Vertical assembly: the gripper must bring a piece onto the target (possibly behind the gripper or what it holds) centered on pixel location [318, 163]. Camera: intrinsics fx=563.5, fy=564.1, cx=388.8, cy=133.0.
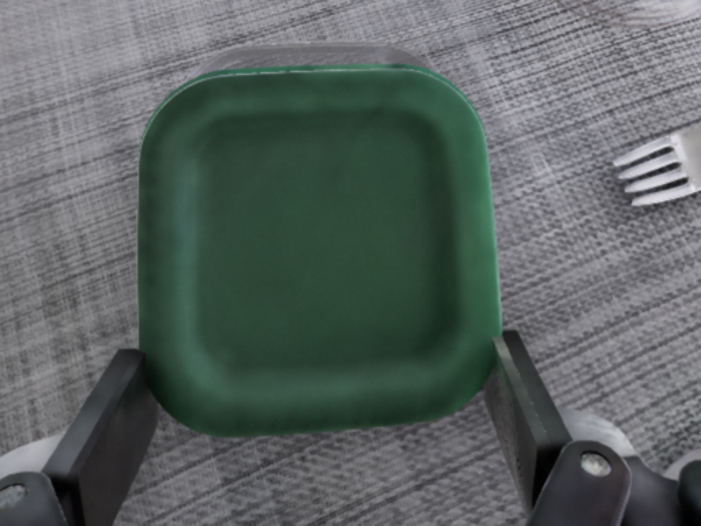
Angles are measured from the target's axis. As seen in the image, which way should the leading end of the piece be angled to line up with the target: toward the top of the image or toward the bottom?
bottom
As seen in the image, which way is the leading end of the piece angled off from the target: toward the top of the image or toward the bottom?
top
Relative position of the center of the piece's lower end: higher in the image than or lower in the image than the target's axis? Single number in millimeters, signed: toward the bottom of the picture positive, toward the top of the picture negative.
24.2
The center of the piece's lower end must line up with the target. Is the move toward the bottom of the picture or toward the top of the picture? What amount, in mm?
up, 24.2 mm
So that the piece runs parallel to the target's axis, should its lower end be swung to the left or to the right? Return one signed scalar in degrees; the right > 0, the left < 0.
0
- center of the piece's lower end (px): (321, 237)
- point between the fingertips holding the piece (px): (326, 341)
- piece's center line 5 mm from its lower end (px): (320, 238)
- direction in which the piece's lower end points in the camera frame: [-0.08, 0.13, 0.99]
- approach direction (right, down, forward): [-0.08, 0.36, 0.93]
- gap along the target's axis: 14.1 mm
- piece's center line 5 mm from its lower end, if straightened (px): (320, 233)
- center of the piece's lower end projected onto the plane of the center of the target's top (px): (322, 246)
